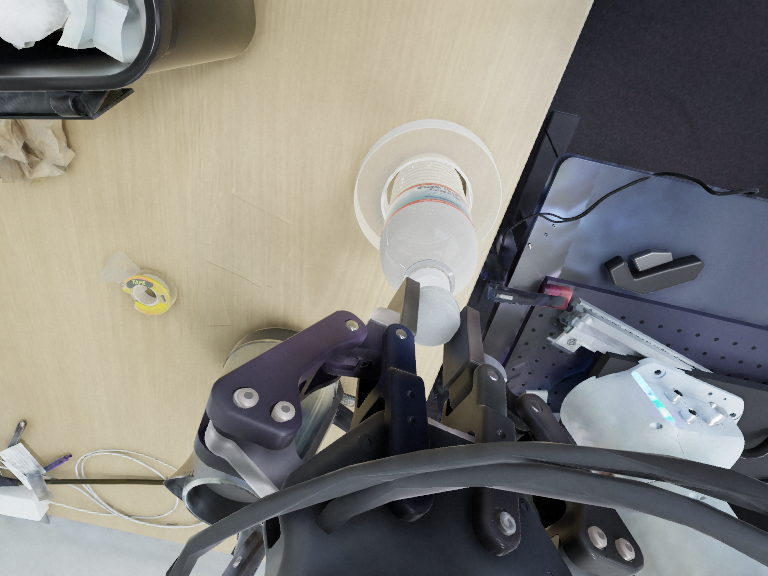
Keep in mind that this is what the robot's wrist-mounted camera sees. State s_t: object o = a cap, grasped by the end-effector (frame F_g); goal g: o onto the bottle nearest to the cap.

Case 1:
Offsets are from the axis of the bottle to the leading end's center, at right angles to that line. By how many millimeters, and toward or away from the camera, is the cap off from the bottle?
2.1 mm toward the camera.
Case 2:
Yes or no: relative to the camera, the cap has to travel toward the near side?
No
